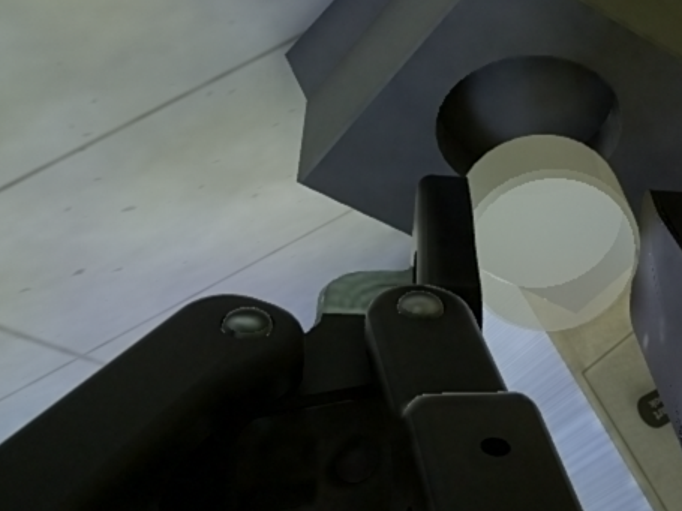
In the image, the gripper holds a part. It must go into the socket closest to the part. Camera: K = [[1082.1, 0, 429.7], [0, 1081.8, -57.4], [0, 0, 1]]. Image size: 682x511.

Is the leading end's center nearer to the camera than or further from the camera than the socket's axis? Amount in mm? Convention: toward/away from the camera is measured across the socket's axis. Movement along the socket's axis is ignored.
further, 11.1 mm

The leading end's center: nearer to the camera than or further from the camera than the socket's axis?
further
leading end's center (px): [539, 212]
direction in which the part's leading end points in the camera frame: [-0.04, -0.25, 0.97]
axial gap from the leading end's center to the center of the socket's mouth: 7.7 mm
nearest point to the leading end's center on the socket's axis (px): [533, 162]

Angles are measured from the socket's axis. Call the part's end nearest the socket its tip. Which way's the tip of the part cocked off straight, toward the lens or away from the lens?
Away

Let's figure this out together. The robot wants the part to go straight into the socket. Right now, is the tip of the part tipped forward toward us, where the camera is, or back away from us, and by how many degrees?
Back away from us, 17.9 degrees.
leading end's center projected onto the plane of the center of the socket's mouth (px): [534, 177]
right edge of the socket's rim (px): [622, 117]
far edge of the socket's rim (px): [537, 194]

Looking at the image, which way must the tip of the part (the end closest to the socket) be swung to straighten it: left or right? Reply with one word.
right

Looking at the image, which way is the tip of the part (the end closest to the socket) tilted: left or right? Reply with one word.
left
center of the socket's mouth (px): [528, 128]
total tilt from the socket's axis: 18.4°
